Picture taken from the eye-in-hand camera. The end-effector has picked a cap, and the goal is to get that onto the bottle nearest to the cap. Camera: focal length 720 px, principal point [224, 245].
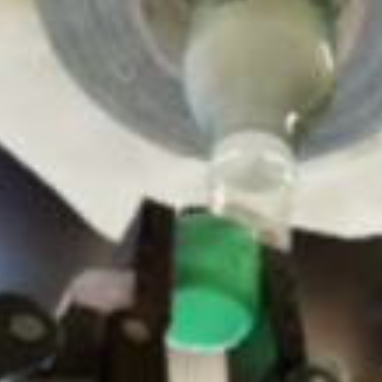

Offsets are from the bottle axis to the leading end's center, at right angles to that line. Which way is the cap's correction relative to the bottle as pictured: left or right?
Right
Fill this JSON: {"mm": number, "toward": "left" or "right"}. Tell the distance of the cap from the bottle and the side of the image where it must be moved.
{"mm": 9.9, "toward": "right"}
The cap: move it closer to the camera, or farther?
Farther
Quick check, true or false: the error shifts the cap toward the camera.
True
